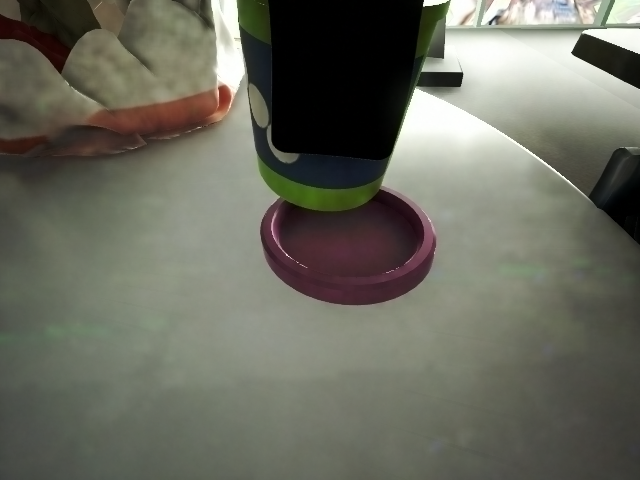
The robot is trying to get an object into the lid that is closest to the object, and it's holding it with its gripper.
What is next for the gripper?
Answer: Swing the object's top 7 deg left and 6 deg farther from the camera, pivoting on its bottom. Move the object 7.7 mm right and 12.3 mm closer to the camera. Then guide it straight in.

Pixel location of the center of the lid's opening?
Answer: (346, 222)

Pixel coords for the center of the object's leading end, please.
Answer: (320, 170)

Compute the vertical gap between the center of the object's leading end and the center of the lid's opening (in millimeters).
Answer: 9.6 mm

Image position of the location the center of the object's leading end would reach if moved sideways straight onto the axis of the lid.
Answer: (347, 192)

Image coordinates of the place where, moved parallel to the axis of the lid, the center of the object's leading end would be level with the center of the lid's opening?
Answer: (320, 198)
